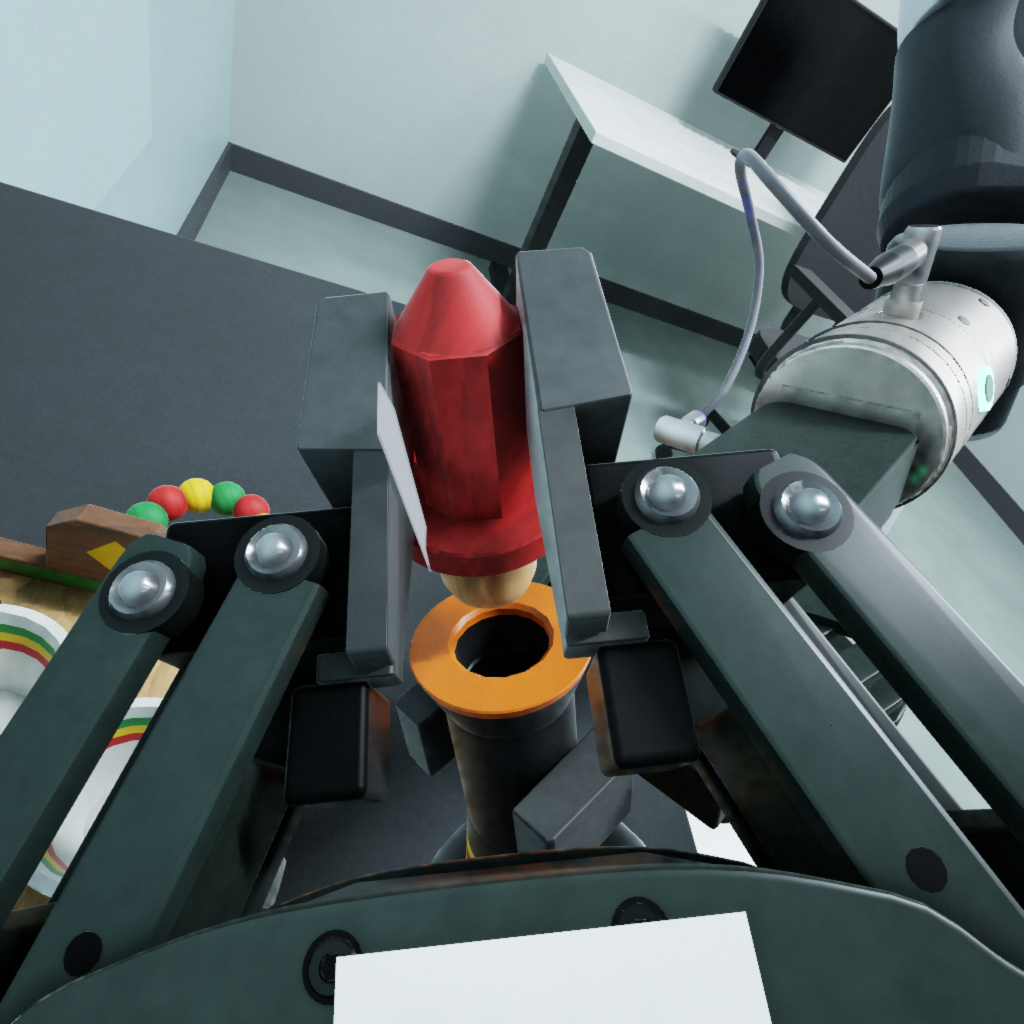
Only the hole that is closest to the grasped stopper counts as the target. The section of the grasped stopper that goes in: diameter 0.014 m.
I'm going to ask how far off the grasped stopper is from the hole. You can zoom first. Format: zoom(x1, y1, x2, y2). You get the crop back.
zoom(290, 230, 830, 770)
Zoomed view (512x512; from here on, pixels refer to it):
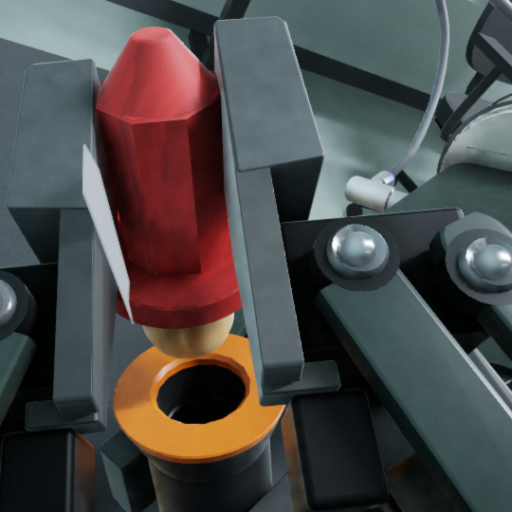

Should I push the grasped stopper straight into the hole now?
No. Swing the grasped stopper's rear end 13.2° farther from the camera, pivoting on its leading end. Shift the grasped stopper 3.8 mm closer to the camera. Then guide it straight in.
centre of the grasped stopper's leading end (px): (189, 327)
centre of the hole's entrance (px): (200, 386)
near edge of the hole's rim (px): (205, 421)
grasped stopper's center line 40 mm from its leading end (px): (157, 85)
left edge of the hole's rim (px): (153, 393)
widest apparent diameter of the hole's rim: 94 px
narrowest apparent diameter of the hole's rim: 65 px
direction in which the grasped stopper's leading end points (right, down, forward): [0.06, 0.71, 0.70]
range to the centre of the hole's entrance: 8.9 cm
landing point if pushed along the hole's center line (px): (195, 370)
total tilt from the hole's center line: 13.2°
